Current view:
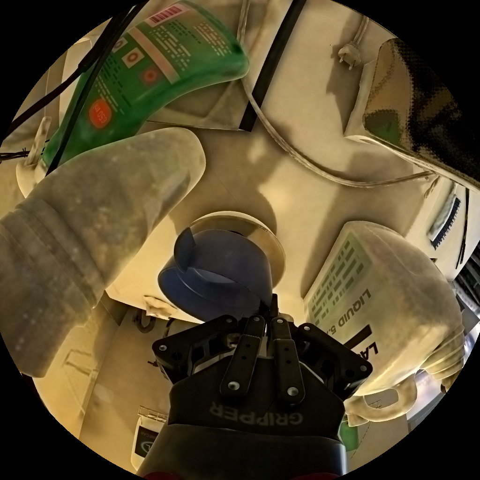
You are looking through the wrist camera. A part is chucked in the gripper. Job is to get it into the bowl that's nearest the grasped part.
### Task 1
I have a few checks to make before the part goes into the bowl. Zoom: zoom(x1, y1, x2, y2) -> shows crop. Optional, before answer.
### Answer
zoom(130, 100, 390, 360)
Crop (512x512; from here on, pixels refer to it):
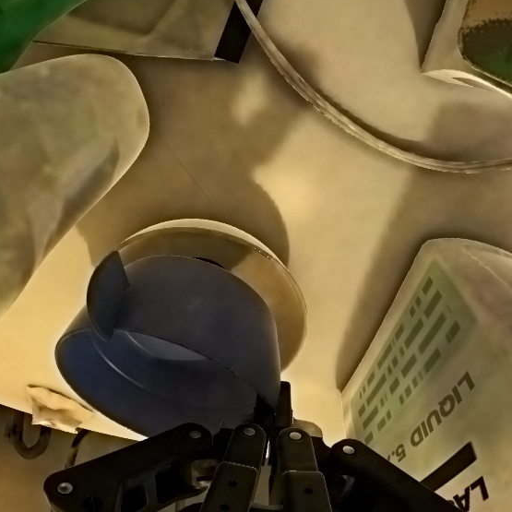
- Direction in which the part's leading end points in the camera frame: [0.23, -0.64, 0.73]
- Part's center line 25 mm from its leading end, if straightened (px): [184, 356]

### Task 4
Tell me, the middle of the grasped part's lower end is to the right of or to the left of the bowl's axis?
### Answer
Left

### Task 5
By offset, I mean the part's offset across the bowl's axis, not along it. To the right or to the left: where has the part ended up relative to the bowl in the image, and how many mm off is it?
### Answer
To the left, 3.3 mm

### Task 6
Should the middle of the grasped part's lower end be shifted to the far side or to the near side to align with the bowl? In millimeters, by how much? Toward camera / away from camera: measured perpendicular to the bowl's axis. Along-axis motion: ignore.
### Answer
20.8 mm to the far side
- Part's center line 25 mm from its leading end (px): [176, 358]
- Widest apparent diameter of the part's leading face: 172 px
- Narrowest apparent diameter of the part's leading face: 108 px
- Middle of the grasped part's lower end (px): [189, 322]
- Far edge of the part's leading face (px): [184, 367]
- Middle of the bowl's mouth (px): [194, 330]
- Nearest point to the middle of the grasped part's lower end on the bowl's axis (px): [191, 348]

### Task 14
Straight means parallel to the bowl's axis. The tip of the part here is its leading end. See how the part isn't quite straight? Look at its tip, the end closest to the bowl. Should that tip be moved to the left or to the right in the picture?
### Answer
Left

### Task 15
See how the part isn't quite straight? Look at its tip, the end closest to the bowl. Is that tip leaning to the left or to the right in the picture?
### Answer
Right
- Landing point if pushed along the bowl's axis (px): [192, 304]

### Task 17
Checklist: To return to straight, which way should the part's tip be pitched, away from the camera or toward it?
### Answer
The tip should be pitched 7° away from the camera.

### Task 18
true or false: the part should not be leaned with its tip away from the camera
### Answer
false
